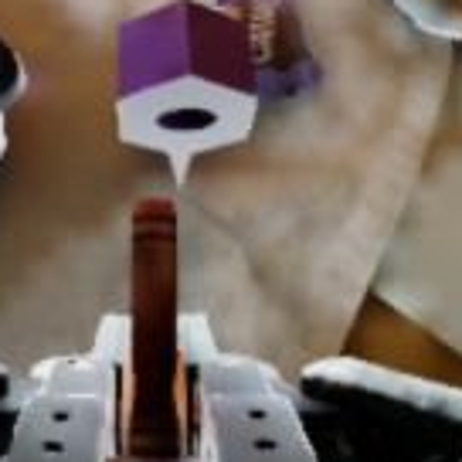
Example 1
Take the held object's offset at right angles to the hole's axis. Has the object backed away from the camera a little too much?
Yes

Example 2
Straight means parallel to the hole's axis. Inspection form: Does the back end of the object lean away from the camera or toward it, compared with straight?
The back end leans 4.0° away from the camera.

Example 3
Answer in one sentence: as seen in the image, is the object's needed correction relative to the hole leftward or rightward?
Its needed correction is rightward.
